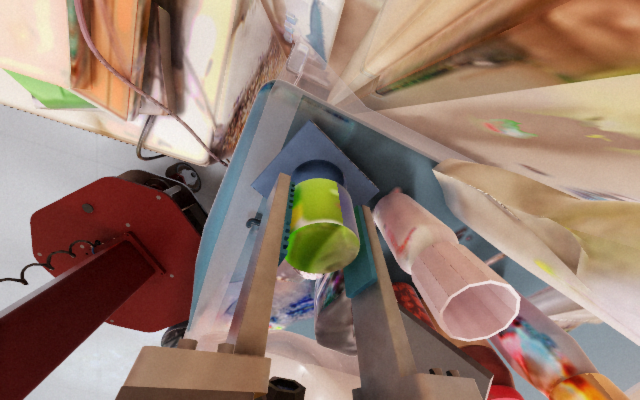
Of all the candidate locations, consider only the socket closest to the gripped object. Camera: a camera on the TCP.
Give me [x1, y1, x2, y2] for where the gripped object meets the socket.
[260, 140, 400, 280]
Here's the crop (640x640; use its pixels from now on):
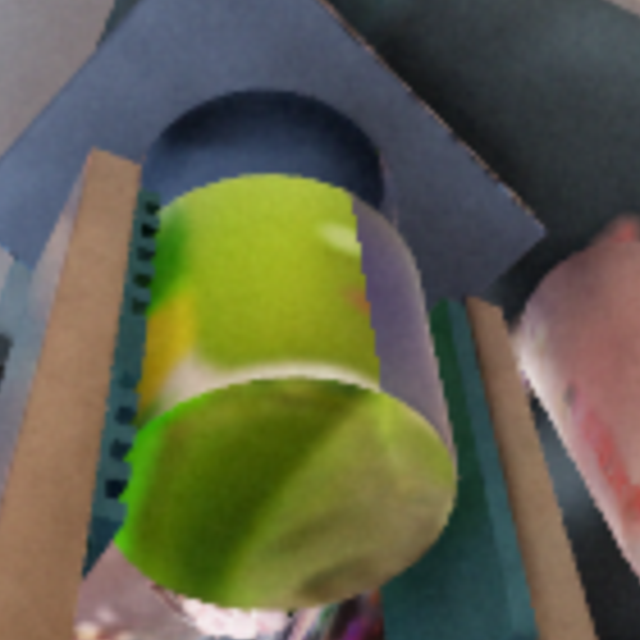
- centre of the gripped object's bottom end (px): (263, 306)
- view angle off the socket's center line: 18°
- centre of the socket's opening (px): (263, 225)
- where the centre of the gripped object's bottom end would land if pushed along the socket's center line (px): (261, 231)
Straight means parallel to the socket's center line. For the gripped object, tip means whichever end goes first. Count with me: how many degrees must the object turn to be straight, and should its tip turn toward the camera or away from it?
16 degrees, away from the camera.
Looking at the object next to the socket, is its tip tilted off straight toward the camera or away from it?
Its tip is tilted off toward the camera.
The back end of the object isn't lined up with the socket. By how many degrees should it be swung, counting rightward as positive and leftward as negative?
-2°
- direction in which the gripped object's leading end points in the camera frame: [-0.06, -0.59, 0.80]
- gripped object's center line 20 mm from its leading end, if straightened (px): (266, 373)
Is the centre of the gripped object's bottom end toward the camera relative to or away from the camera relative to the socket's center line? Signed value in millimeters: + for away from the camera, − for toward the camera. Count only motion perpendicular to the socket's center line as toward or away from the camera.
+1.0
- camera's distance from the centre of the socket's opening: 15.8 cm
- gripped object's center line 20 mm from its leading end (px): (273, 413)
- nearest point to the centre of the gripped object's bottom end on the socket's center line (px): (266, 298)
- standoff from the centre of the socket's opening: 31.9 mm
